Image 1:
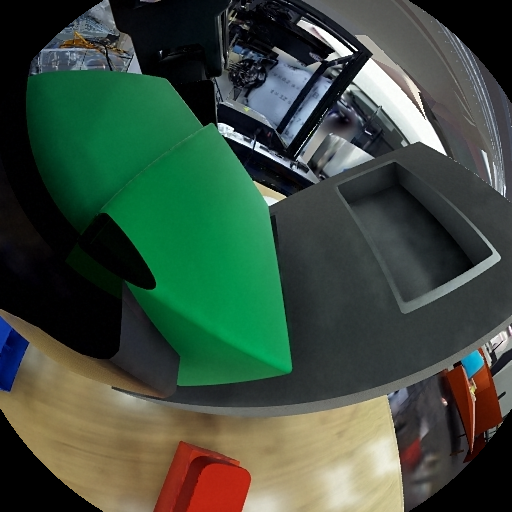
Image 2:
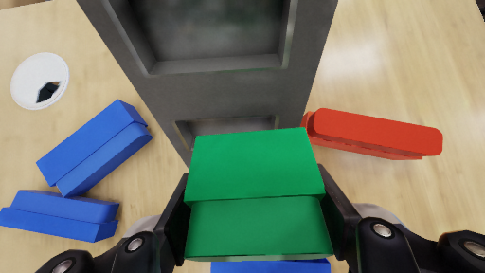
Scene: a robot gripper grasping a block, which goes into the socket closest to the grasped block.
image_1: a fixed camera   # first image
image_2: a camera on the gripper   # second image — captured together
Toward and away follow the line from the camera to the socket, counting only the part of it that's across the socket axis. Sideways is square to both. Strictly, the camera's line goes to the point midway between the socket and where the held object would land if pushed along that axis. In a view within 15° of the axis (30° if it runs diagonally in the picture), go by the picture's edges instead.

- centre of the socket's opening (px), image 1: [242, 276]
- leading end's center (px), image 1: [230, 277]
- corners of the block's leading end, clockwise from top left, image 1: [206, 236], [267, 203], [293, 373], [179, 386]
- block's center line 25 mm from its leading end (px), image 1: [172, 218]
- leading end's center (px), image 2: [251, 147]
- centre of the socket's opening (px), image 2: [227, 135]
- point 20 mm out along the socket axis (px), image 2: [226, 158]
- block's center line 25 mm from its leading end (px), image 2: [253, 184]
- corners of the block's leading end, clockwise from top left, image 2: [195, 135], [305, 126], [297, 156], [209, 162]
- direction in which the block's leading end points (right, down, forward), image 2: [-0.01, -0.78, 0.63]
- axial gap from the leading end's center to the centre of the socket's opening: 17.1 mm
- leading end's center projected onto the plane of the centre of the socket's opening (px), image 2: [250, 126]
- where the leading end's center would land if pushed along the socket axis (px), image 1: [259, 304]
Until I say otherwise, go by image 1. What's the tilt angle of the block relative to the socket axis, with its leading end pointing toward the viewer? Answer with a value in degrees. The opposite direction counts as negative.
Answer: -1
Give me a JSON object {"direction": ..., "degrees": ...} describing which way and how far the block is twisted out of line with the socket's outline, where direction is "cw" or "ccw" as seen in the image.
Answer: {"direction": "ccw", "degrees": 3}
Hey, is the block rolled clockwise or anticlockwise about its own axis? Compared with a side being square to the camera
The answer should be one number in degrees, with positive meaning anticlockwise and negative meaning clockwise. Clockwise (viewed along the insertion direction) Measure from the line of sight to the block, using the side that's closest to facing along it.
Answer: -35
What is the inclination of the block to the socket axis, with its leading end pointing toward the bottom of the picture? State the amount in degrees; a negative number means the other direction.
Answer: 1
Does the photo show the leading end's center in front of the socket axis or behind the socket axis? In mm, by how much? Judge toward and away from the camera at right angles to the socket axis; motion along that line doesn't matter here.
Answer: 18.2 mm in front
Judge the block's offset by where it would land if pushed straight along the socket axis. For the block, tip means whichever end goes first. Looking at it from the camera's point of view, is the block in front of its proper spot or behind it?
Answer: front
